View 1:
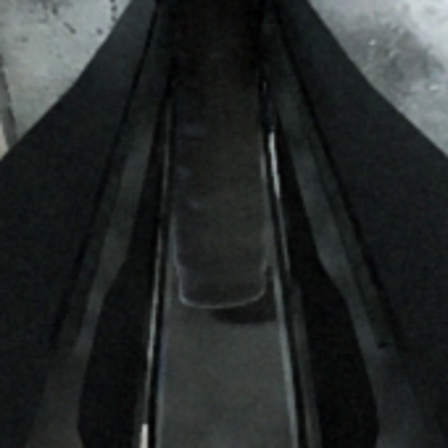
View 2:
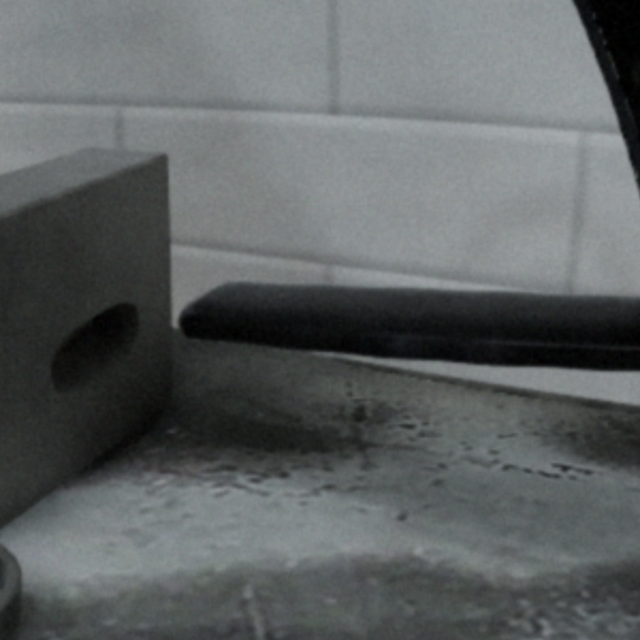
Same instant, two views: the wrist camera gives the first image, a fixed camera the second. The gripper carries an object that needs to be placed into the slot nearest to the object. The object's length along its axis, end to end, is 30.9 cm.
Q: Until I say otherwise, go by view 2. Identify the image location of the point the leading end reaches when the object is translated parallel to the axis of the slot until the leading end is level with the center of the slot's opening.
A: (125, 293)
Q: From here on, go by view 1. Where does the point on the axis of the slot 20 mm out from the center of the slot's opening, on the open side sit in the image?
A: (255, 244)
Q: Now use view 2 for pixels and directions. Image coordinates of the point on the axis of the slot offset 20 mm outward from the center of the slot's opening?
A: (199, 370)
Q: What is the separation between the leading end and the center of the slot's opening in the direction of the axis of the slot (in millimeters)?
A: 15
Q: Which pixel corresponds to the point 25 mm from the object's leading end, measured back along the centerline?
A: (338, 317)
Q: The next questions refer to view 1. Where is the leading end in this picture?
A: (222, 294)
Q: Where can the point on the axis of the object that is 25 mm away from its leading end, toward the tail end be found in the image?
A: (220, 240)
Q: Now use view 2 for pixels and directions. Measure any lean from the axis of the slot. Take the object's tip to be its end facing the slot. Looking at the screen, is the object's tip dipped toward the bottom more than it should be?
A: Yes
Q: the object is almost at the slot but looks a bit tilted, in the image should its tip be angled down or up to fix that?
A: its tip should be angled up.
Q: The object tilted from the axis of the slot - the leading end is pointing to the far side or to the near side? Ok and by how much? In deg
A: 1° to the far side
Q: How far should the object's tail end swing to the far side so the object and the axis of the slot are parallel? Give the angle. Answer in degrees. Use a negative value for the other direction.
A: +1
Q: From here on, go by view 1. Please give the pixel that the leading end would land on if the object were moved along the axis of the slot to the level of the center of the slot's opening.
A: (222, 330)
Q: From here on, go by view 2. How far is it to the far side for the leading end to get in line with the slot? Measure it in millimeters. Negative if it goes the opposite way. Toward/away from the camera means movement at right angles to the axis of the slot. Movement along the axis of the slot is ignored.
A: -5
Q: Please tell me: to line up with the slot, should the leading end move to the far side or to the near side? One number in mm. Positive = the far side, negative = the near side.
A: -5
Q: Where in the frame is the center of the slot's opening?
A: (97, 345)
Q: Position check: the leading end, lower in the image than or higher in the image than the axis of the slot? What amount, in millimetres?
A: 10 mm higher
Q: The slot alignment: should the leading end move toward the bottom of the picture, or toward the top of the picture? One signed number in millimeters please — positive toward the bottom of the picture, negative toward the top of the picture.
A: +10
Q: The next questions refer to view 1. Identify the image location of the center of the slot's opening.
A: (254, 293)
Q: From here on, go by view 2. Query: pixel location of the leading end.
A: (198, 307)
